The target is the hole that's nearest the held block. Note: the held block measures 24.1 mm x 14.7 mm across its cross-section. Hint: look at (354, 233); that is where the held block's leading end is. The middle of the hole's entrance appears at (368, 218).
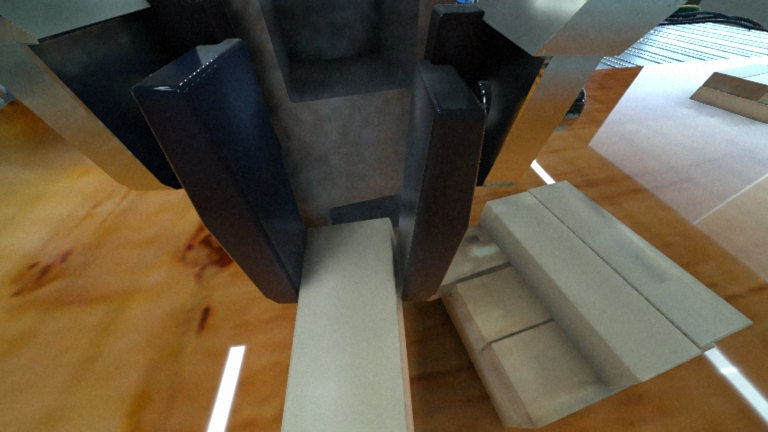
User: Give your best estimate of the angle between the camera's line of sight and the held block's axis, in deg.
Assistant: 61.9
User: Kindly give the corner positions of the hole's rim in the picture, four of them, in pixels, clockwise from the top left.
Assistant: (323, 209), (407, 191), (405, 225), (334, 241)
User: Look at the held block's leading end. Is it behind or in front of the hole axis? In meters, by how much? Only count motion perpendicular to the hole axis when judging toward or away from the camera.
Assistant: 0.000 m
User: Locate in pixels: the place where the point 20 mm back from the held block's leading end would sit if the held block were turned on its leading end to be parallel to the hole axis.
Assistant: (369, 293)
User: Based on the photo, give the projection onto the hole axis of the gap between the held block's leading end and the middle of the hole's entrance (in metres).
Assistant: 0.004
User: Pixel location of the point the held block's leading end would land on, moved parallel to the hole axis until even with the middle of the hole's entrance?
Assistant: (352, 223)
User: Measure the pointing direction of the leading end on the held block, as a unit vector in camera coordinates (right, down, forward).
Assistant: [-0.06, -0.84, 0.53]
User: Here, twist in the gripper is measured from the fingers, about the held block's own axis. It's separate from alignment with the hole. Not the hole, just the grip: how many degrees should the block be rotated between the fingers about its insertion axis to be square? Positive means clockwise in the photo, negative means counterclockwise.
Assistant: 10.3°
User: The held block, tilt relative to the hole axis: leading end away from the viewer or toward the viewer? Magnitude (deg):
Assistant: 9.0 deg toward
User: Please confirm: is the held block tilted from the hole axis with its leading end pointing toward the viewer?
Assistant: yes
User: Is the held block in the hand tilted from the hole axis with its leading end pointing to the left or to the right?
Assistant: right
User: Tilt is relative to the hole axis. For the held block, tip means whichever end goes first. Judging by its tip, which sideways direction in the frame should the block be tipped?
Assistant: Left
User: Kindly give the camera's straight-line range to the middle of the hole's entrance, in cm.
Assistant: 7.5 cm
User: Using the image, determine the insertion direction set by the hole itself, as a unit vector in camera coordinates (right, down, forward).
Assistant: [-0.27, -0.71, 0.65]
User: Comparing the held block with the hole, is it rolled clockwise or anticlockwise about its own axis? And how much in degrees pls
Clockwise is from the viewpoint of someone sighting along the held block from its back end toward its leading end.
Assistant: 9.8 deg anticlockwise
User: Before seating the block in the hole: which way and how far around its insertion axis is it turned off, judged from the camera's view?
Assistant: counterclockwise 9.8°
